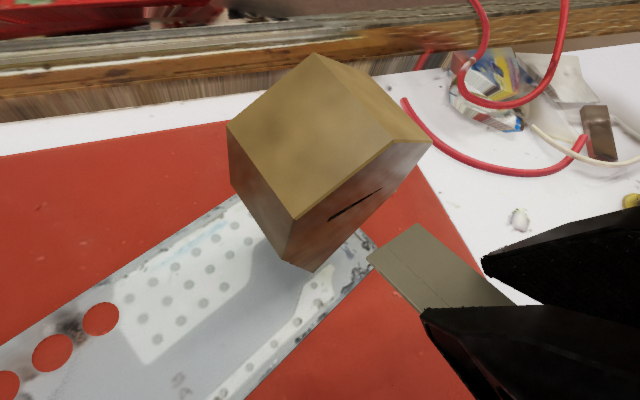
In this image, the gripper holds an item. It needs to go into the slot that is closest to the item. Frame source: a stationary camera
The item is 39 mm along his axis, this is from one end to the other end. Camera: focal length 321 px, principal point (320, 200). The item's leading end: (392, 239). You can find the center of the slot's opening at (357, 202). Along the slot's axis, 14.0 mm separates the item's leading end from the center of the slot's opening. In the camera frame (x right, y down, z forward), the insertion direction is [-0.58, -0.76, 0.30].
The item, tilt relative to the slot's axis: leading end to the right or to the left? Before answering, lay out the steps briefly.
Leading end at (392, 239)
20 mm back along its center line: (454, 296)
If it were straight, that would be at (444, 303)
The difference has a component of 11.8 px to the right
At about 4.2 px/mm, that's 11.8 / 4.2 = 2.8 mm
Its back end leans asin(2.8 / 20) = 8° that way, so its leading end points to the left
Answer: Left
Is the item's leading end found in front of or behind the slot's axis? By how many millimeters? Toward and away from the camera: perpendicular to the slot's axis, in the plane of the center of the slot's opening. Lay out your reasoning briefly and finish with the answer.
Leading end at (392, 239), slot at (357, 202)
Gap along the axis ≈ 14.0 mm
Pushed straight in, it lands at (359, 199)
Its miss has a component of 1.0 px toward the viewer
Scale that way ≈ 0.79 px/mm
Offset = 1.0 / 0.79 = 1.3 mm
Answer: In front, 1.3 mm
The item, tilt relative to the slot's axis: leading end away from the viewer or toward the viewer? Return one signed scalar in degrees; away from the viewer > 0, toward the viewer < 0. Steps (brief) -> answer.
If it were straight, the item would be seen about 86° from end-on
It's seen about 72° from end-on
Its back end leans 86 - 72 = 14° toward the viewer, so its leading end points away from the viewer
Answer: 14
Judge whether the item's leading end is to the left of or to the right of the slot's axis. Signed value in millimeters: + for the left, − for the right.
-1.2
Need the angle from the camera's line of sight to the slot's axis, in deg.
77 degrees
